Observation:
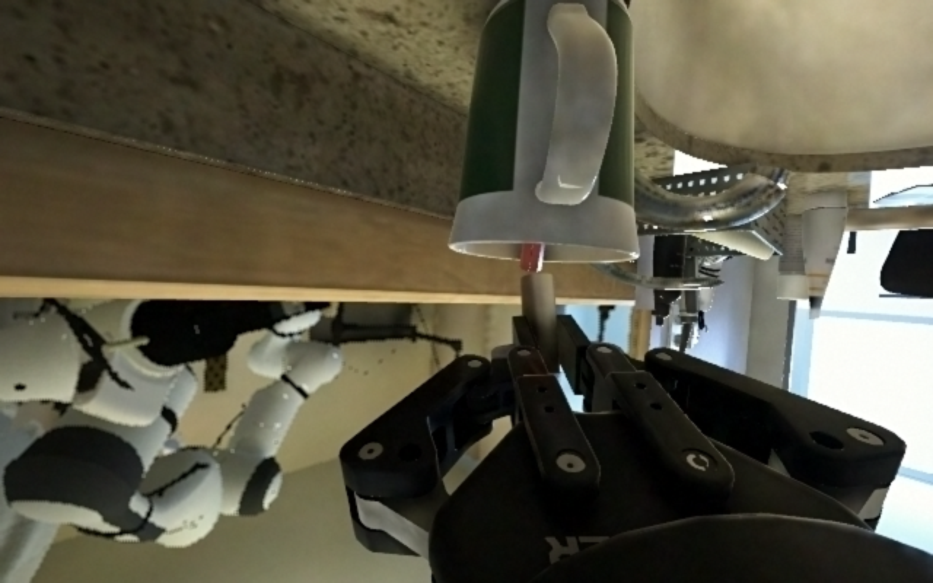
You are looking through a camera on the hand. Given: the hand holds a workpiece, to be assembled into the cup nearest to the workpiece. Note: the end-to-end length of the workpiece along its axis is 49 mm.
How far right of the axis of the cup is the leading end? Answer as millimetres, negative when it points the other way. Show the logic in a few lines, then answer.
Leading end at (536, 276), cup at (538, 253)
Gap along the axis ≈ 11.4 mm
Pushed straight in, it lands at (538, 253)
Its miss has a component of 0.4 px left
Scale that way ≈ 2.0 px/mm
Offset = 0.4 / 2.0 = 0.2 mm
=> -0.2
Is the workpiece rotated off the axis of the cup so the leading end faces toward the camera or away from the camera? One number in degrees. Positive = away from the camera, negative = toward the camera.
+10
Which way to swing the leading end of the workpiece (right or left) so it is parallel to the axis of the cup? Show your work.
Leading end at (536, 276)
30 mm back along its center line: (540, 335)
If it were straight, that would be at (532, 334)
The difference has a component of 8.4 px right
At about 2.03 px/mm, that's 8.4 / 2.03 = 4.1 mm
Its rear end leans asin(4.1 / 30) = 8° that way, so its leading end points left
=> Right
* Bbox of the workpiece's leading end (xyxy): [519, 272, 553, 279]
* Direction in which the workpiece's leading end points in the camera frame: [-0.04, -0.98, 0.17]
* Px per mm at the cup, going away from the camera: 0.2
